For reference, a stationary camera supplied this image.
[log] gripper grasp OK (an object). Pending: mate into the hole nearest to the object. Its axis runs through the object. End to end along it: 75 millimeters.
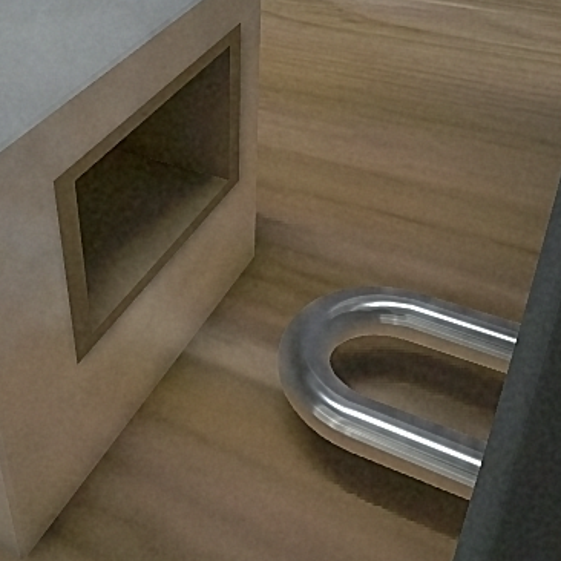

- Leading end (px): (285, 331)
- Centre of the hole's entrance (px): (165, 180)
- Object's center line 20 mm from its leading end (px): (410, 374)
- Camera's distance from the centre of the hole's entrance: 12.9 cm
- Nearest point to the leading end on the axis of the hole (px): (281, 214)
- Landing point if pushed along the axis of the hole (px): (183, 294)
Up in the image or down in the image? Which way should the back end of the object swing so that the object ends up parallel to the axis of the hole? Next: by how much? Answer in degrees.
1° down
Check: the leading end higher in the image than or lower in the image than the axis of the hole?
Lower
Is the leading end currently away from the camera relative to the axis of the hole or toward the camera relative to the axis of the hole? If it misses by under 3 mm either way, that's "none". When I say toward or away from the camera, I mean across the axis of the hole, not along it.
Away
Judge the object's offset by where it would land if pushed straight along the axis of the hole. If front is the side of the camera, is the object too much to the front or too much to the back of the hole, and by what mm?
Too much to the back, 20.8 mm.
